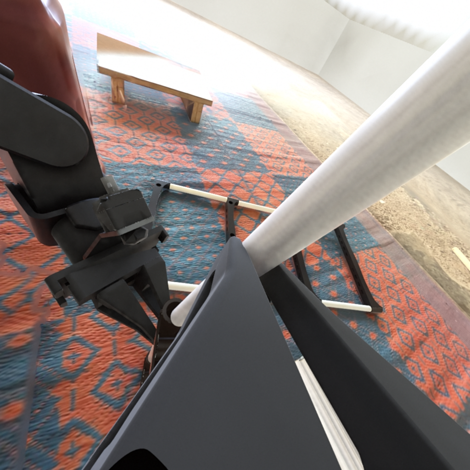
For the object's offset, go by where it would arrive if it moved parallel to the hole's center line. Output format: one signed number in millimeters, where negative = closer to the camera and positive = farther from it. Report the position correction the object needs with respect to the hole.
3.7
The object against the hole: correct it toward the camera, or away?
away
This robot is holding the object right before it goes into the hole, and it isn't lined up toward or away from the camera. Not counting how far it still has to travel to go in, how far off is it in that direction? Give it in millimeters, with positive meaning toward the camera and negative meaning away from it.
+3.7 mm
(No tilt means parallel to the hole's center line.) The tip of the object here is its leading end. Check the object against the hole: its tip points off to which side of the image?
Left
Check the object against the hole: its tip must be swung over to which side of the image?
Right
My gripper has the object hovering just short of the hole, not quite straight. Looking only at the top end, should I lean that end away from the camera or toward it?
Away from the camera.
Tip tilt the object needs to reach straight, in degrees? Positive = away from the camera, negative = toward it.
-5°
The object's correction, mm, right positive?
-5.0 mm
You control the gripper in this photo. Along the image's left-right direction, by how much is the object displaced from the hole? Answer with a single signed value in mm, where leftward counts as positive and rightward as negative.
-5.0 mm
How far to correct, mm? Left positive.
5.0 mm
